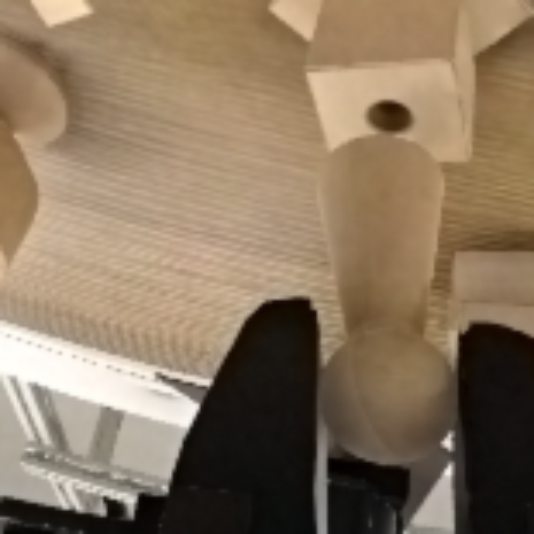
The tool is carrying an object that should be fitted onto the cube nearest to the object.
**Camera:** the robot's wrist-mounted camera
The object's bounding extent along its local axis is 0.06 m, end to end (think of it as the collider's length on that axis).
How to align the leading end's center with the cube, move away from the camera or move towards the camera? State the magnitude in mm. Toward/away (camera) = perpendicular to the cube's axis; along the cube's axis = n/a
Away, 0.3 mm
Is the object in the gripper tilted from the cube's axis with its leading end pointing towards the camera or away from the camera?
Away
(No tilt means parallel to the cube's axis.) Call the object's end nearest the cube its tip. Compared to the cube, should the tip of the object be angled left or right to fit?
Right.
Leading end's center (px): (379, 184)
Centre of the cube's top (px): (389, 118)
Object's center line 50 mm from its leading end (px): (388, 396)
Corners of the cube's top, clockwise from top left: (300, 68), (455, 59), (472, 162), (332, 168)
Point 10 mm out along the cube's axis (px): (384, 153)
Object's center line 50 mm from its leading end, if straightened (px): (348, 423)
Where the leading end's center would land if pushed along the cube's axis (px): (389, 117)
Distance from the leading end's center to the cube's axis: 0.3 mm
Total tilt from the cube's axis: 13°
